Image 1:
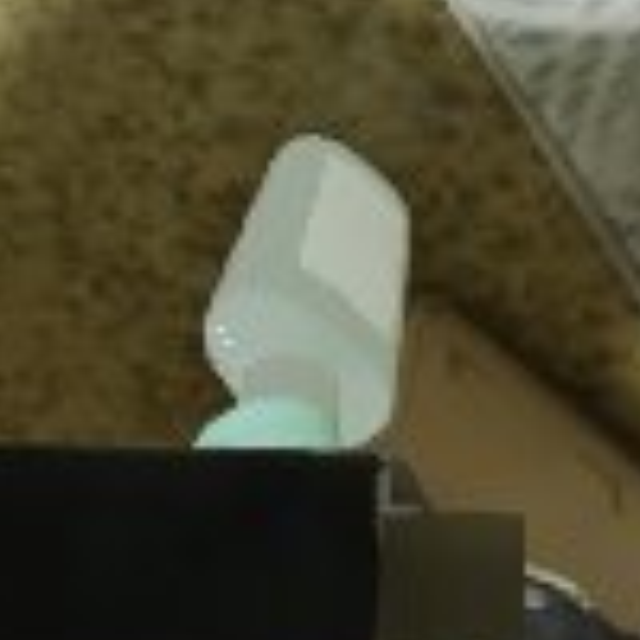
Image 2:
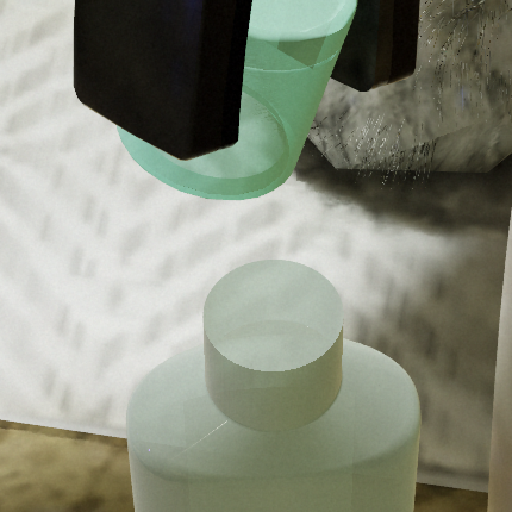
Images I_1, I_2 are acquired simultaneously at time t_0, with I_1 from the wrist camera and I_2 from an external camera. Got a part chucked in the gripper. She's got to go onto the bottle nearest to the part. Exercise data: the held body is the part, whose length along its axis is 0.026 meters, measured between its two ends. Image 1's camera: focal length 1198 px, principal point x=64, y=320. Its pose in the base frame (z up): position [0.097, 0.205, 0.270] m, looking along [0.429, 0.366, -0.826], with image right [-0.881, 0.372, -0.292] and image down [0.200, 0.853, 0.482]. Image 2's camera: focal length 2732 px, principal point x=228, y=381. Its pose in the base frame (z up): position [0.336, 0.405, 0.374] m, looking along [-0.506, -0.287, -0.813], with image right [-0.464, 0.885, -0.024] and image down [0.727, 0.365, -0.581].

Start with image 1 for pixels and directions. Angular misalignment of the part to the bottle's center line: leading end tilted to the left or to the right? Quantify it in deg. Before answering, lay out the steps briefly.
Leading end at x=265, y=460
10 mm back along its center line: x=275, y=507
If it were straight, that would be at x=254, y=501
The difference has a component of 21.9 px to the right
At about 7.24 px/mm, that's 21.9 / 7.24 = 3.0 mm
Its back end leans asin(3.0 / 10) = 17° that way, so its leading end points to the left
Answer: 17° left
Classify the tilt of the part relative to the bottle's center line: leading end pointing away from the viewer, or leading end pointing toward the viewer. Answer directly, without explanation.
Toward
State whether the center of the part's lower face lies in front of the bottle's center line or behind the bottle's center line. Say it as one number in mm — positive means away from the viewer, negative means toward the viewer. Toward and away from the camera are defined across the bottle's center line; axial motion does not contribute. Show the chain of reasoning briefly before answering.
Image 1: leading end at x=265, y=460, bottle at x=280, y=437
Image 2: leading end at x=206, y=136, bottle at x=273, y=314
Let g be the gap along the axis, d the offset away from image 1's camera, and s the offset to the right in image 1
s ≈ -1.4 mm
In image 1 it looks 3.8 mm out along the axis: 0.58 g + 0.81 d = 3.8
In image 2 it looks 21.4 mm out along the axis: 0.6 g - 0.67 d + 0.43 s = 21.4
Solving: g = 23.3 mm, d = -12.0 mm
Answer: -12.0
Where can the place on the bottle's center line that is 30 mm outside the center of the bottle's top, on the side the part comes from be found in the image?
x=251, y=551
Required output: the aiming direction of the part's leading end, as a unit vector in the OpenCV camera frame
[0.00, -0.57, 0.82]
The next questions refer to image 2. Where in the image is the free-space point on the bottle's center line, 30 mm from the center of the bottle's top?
x=270, y=158
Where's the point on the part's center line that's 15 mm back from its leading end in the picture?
x=239, y=42
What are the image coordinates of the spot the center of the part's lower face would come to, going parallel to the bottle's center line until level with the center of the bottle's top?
x=212, y=256
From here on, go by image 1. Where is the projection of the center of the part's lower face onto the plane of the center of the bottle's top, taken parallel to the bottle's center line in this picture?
x=287, y=378
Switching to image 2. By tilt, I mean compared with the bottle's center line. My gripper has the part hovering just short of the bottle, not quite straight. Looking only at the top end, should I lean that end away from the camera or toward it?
Toward the camera.
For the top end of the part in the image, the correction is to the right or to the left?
left
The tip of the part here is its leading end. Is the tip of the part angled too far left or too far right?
Too far left
